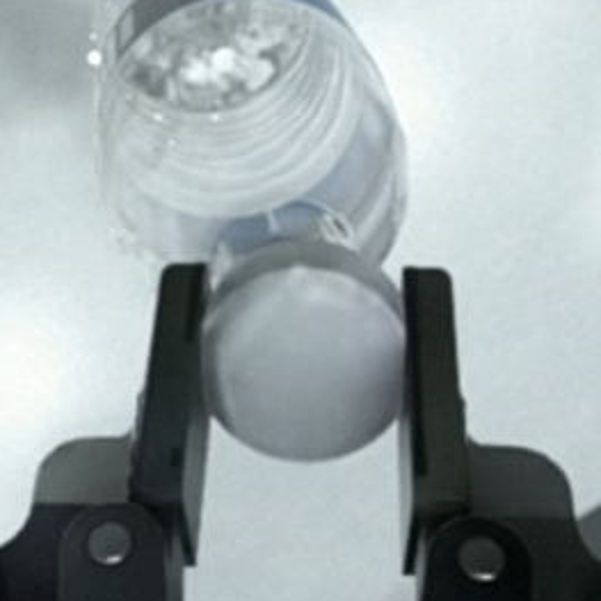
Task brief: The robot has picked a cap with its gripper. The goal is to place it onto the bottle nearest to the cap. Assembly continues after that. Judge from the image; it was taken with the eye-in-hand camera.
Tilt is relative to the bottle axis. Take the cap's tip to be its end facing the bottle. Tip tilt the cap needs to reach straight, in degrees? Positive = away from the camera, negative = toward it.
-9°
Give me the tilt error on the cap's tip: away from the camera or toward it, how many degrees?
Away from the camera, 9°
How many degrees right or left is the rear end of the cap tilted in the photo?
9° left.
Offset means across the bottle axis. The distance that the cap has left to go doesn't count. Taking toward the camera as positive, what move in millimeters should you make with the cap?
-2 mm
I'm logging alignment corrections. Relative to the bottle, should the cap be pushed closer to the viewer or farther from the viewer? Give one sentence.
It should be pushed farther from the viewer.
